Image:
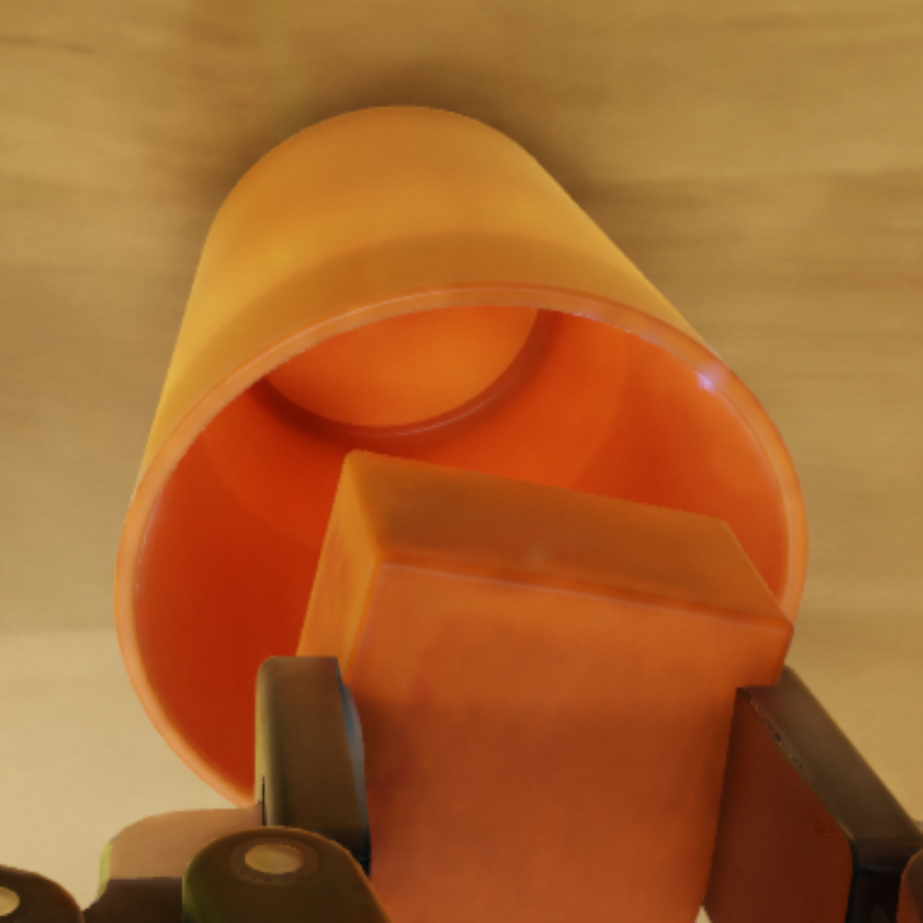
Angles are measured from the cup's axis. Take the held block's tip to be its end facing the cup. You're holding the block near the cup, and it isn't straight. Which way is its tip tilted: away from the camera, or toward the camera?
away

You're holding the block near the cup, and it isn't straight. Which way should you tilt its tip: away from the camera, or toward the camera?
toward

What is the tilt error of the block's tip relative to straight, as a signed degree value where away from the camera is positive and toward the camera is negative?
+12°

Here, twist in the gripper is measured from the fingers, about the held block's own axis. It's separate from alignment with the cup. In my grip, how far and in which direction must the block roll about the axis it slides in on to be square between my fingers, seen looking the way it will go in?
10° counterclockwise

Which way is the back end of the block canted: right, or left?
It's canted right.

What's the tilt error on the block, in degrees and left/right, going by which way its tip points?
3° left

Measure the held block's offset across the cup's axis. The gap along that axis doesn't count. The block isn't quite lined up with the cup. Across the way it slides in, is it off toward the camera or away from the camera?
toward

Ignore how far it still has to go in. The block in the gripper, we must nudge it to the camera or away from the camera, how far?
Away from the camera, 10.0 mm.
